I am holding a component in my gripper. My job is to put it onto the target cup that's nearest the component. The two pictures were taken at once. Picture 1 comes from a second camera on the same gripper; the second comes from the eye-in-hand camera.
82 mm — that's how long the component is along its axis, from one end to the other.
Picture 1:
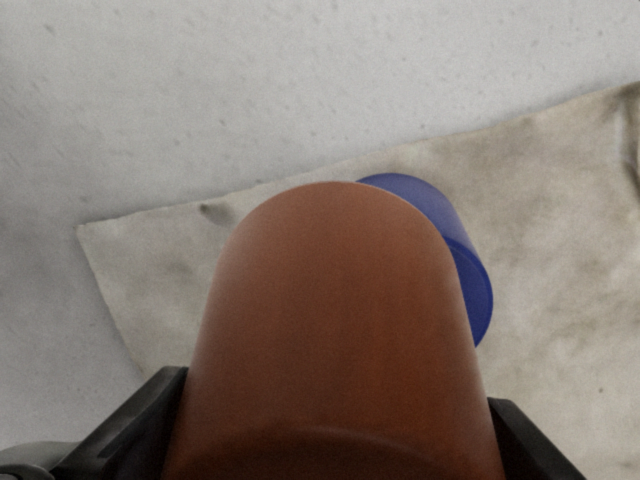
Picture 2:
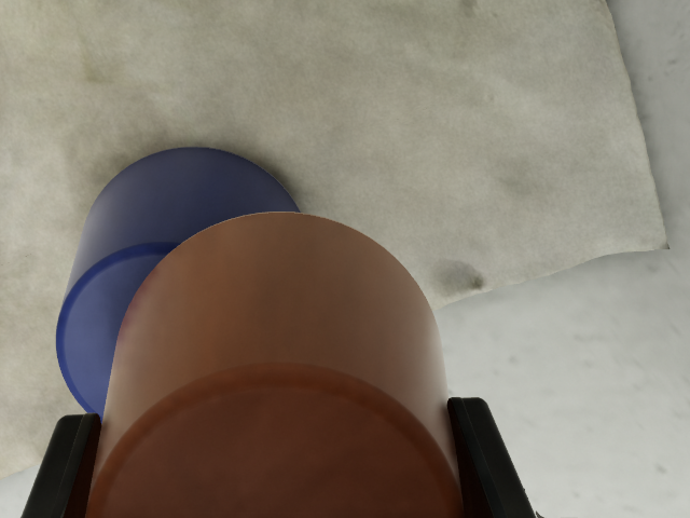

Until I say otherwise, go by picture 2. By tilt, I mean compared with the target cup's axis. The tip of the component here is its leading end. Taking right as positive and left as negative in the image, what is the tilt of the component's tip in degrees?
2°

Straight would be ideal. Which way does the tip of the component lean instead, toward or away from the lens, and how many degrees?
Away from the lens, 6°

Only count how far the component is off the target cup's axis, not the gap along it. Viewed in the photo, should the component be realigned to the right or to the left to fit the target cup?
Left

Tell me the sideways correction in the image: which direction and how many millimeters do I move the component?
Left, 28 mm
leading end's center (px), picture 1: (334, 298)
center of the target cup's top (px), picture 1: (415, 310)
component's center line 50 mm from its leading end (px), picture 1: (332, 410)
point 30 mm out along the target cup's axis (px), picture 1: (435, 355)
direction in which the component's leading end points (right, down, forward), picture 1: [0.04, -0.35, 0.94]
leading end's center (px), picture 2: (281, 372)
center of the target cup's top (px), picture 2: (166, 350)
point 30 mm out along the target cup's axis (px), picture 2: (146, 405)
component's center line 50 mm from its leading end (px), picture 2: (279, 458)
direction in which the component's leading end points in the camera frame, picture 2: [-0.07, -0.17, 0.98]
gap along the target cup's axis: 6 mm
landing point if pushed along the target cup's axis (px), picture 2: (281, 362)
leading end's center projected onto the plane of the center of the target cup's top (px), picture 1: (334, 291)

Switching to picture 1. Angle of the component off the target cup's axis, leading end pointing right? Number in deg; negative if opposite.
1
